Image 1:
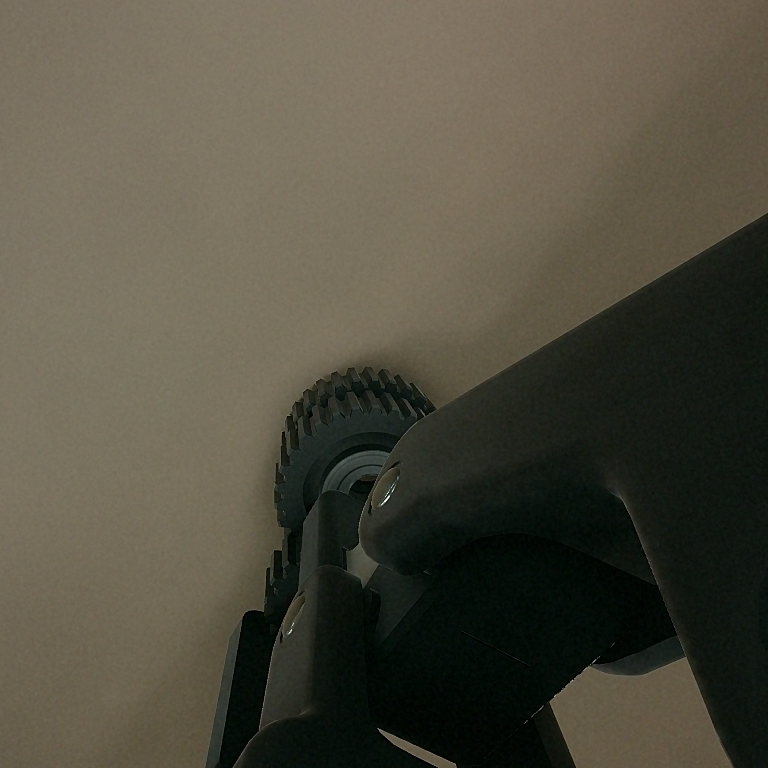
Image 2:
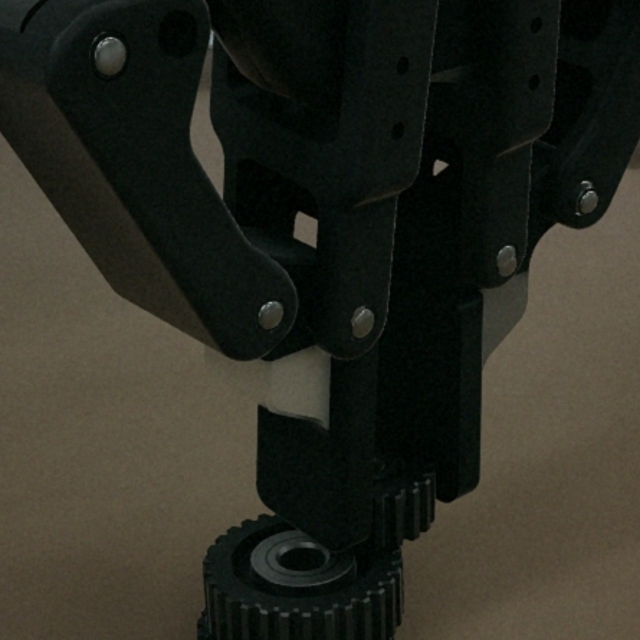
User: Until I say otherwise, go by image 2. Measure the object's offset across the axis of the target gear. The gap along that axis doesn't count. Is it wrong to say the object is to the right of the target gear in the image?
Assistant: No

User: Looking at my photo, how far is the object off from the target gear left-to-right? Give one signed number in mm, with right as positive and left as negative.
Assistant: +11.3 mm

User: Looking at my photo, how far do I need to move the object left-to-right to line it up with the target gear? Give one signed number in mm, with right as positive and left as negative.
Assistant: -11.3 mm

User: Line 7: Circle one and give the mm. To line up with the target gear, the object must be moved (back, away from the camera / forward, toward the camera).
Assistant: Forward, toward the camera, 11.2 mm

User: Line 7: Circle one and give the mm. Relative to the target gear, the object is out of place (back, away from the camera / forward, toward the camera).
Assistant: Back, away from the camera, 11.2 mm

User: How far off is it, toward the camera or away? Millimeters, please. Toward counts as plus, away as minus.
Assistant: -11.2 mm
